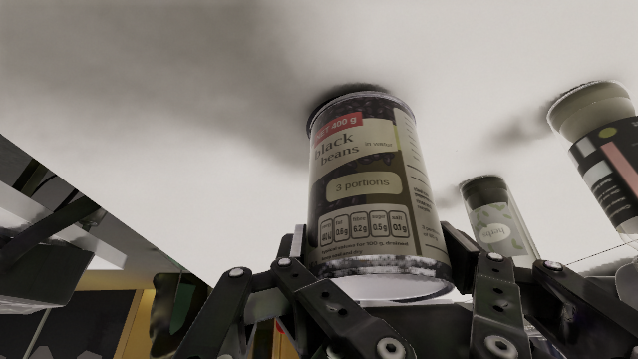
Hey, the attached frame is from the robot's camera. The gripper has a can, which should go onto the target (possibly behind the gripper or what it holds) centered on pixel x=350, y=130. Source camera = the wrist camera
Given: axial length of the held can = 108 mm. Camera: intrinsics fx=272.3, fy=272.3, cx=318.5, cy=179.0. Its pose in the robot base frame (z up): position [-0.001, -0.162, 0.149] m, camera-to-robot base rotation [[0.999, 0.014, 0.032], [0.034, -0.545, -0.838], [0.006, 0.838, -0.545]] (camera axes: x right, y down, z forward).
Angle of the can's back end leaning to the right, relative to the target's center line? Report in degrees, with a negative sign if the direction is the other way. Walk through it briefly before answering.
Leading end at (361, 133)
50 mm back along its center line: (367, 193)
If it were straight, that would be at (368, 193)
The difference has a component of 1.4 px to the left
At about 1.64 px/mm, that's 1.4 / 1.64 = 0.9 mm
Its back end leans asin(0.9 / 50) = 1° that way, so its leading end points to the right
=> -1
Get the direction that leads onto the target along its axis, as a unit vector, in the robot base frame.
[0.00, 0.00, -1.00]
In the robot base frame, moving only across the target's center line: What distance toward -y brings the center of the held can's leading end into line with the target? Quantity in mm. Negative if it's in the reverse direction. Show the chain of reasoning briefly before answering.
Move to the right ≈ -7.5 mm, along [0.98, 0.22, 0.00]
Move away from the viewer ≈ 5.3 mm, along [0.22, -0.98, 0.00]
y: -7.5 × 0.22 + 5.3 × -0.98 = -6.8 mm
=> 6.8
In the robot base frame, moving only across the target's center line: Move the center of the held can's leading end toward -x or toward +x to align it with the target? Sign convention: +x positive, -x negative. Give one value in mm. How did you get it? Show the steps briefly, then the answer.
Move to the right ≈ -7.5 mm, along [0.98, 0.22, 0.00]
Move away from the viewer ≈ 5.3 mm, along [0.22, -0.98, 0.00]
x: -7.5 × 0.98 + 5.3 × 0.22 = -6.2 mm
=> -6.2
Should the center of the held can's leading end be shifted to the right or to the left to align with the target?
left
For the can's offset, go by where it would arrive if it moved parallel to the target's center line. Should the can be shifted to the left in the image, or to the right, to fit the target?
It should be shifted to the left.
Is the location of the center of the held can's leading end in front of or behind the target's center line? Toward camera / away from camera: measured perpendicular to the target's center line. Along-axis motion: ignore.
in front
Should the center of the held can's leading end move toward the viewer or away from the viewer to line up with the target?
away
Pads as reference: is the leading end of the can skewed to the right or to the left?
right
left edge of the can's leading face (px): (310, 139)
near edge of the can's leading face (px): (357, 91)
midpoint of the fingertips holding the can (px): (366, 233)
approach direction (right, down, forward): [-0.01, -0.84, 0.55]
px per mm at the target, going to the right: 1.3
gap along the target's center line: 9.3 mm
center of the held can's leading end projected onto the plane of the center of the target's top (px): (360, 123)
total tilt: 1°
